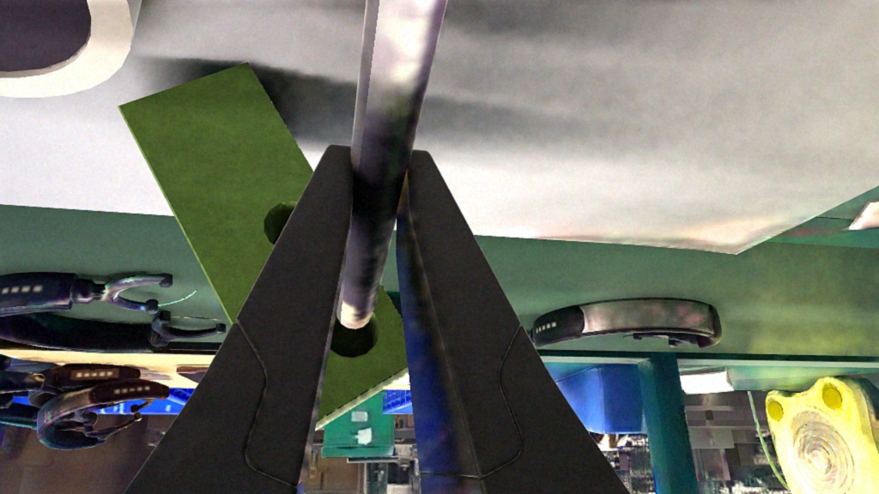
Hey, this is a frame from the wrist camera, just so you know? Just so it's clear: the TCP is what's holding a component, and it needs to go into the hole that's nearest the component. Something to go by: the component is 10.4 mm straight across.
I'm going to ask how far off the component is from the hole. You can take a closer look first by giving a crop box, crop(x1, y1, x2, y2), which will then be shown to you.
crop(270, 250, 420, 400)
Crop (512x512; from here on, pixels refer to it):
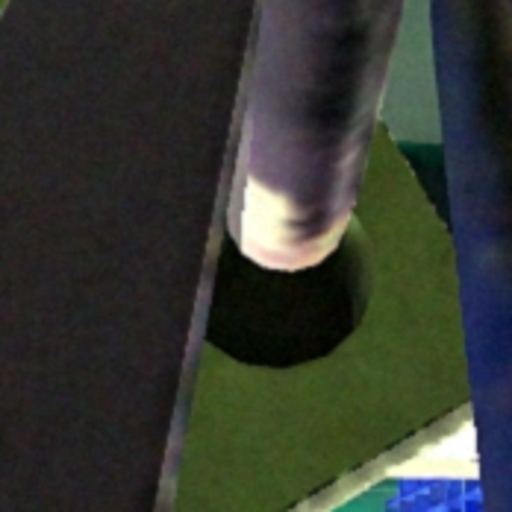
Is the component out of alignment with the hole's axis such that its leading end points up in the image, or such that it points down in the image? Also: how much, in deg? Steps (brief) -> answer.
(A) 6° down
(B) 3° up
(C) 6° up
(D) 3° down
Leading end at (286, 218)
30 mm back along its center line: (313, 63)
If it were straight, that would be at (309, 106)
The difference has a component of 43.3 px up in the image
At about 14.39 px/mm, that's 43.3 / 14.39 = 3.0 mm
Its tail end leans asin(3.0 / 30) = 6° that way, so its leading end points down in the image
So: A
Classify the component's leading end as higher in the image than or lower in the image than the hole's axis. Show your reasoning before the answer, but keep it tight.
Leading end at (286, 218), hole at (278, 272)
Gap along the axis ≈ 8.0 mm
Pushed straight in, it lands at (281, 242)
Its miss has a component of 30.3 px up in the image
Scale that way ≈ 11.72 px/mm
Offset = 30.3 / 11.72 = 2.6 mm
So: Higher
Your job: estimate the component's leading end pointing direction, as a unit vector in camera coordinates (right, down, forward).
[-0.19, 0.45, 0.87]
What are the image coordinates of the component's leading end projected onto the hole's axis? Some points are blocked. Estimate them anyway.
(283, 250)
